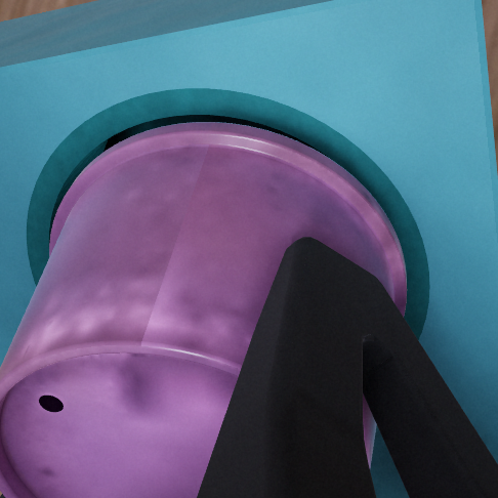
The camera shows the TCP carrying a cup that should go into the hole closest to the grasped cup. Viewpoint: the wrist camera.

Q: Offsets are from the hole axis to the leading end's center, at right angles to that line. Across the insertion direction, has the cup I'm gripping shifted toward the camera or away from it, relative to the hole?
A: It has shifted toward the camera.
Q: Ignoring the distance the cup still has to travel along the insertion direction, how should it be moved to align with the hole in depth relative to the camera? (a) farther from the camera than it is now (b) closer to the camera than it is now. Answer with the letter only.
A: a
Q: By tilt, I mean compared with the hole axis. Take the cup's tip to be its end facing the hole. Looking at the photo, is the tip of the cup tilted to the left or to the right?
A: To the left.
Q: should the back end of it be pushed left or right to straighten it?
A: left
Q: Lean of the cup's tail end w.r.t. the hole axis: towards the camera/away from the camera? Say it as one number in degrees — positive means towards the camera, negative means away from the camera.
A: -3
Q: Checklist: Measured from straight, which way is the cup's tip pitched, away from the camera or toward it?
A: The tip is pitched 3° toward the camera.
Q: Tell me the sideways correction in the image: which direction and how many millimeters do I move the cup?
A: Left, 0.8 mm
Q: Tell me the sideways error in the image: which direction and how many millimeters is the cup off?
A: Right, 0.8 mm
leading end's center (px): [227, 279]
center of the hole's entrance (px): [220, 283]
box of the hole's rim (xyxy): [49, 115, 403, 415]
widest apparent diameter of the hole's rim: 363 px
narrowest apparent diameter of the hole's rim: 289 px
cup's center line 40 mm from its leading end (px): [169, 479]
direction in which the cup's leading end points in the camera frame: [0.14, -0.58, 0.80]
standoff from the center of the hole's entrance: 5.0 mm
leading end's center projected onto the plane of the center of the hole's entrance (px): [233, 263]
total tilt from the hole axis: 5 degrees
